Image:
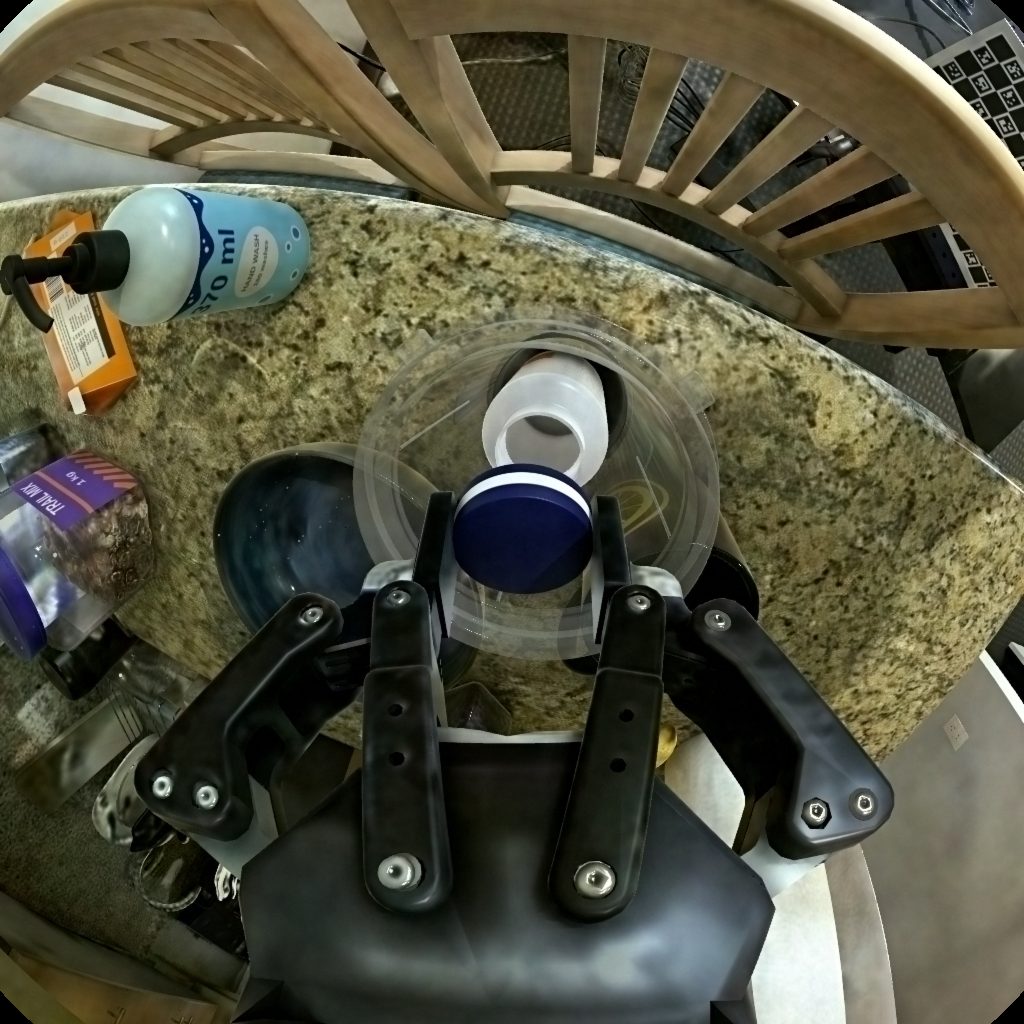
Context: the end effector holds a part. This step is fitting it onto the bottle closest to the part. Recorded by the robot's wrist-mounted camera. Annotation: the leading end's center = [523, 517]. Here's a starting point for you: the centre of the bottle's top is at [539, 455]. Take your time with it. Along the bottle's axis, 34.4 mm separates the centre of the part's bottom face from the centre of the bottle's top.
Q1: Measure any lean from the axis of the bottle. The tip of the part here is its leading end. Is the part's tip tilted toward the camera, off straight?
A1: Yes.
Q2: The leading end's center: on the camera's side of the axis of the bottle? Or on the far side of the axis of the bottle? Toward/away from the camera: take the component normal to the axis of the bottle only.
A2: Far side
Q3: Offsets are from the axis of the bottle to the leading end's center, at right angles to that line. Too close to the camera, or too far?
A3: Too far.
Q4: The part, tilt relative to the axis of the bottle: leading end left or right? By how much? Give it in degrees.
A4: Left, 10°
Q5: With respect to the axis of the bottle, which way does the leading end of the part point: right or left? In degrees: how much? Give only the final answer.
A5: Left, 10°
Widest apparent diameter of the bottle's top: 89 px
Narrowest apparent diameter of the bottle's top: 83 px
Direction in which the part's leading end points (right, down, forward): [0.05, -0.67, 0.74]
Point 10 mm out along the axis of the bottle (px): [535, 465]
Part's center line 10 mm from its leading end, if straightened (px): [518, 534]
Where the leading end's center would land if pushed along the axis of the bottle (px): [536, 474]
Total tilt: 17°
